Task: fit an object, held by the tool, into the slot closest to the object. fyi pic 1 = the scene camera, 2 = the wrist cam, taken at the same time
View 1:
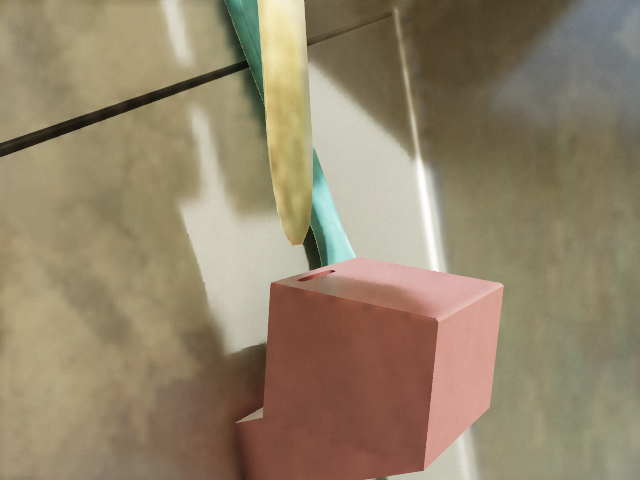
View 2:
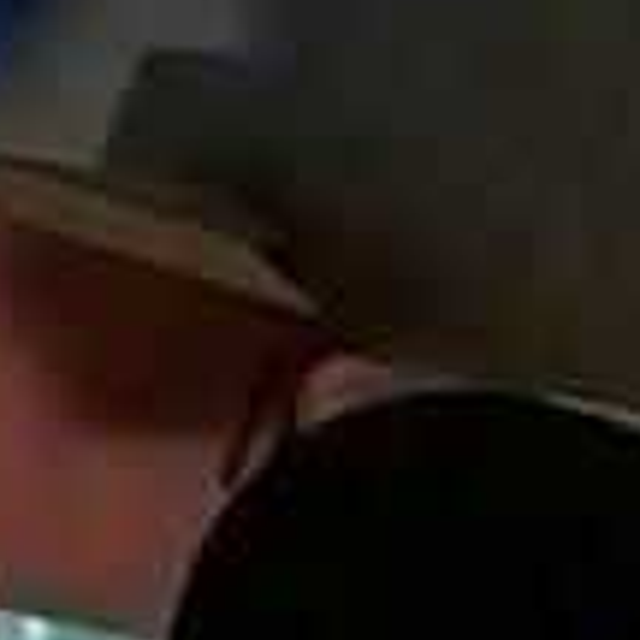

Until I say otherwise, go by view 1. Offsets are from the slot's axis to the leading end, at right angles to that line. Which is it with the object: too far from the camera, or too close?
Too close to the camera, 5.6 mm.
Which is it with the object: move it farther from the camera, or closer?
Move it farther from the camera, 5.6 mm.
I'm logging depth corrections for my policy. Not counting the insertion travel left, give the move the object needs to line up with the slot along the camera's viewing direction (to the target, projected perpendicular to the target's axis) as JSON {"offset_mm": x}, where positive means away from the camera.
{"offset_mm": 5.6}
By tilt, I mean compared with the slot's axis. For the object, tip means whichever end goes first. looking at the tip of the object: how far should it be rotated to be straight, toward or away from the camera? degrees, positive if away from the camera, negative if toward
+7.5°
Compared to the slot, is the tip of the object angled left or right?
Right.
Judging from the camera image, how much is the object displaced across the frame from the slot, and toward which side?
5.0 mm toward the left
